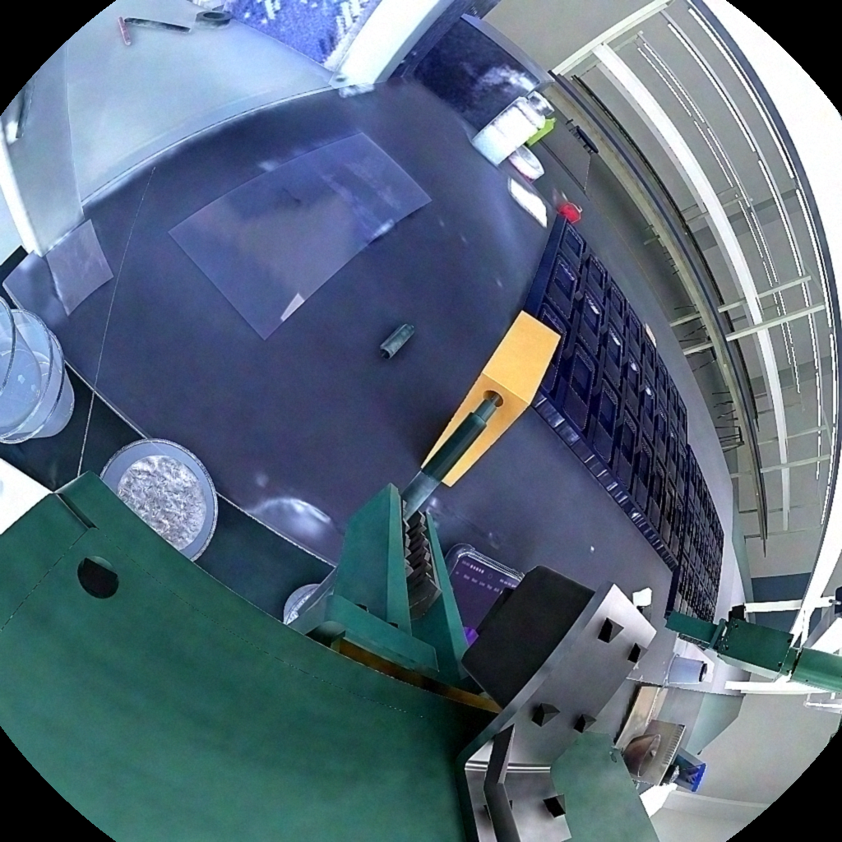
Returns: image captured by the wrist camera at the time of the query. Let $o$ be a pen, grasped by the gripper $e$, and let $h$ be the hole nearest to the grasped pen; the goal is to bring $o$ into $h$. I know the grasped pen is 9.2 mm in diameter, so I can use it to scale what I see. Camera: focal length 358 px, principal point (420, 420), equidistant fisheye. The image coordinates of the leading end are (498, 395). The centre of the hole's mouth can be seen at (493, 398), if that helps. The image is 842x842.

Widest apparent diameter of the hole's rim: 22 px
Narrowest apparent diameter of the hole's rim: 14 px
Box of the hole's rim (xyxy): [482, 390, 503, 407]
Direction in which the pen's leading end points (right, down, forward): [0.65, -0.74, 0.16]
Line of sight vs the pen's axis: 70°
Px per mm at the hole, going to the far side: 1.4
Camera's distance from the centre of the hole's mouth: 16.3 cm
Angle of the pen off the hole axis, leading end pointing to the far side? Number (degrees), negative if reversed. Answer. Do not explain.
-21
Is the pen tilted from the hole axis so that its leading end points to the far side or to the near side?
Near side
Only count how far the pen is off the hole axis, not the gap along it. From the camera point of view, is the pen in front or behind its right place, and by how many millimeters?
In front, 9.7 mm
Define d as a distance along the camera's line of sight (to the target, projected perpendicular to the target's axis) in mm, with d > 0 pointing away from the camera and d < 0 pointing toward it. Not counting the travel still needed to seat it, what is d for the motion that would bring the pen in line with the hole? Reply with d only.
9.7
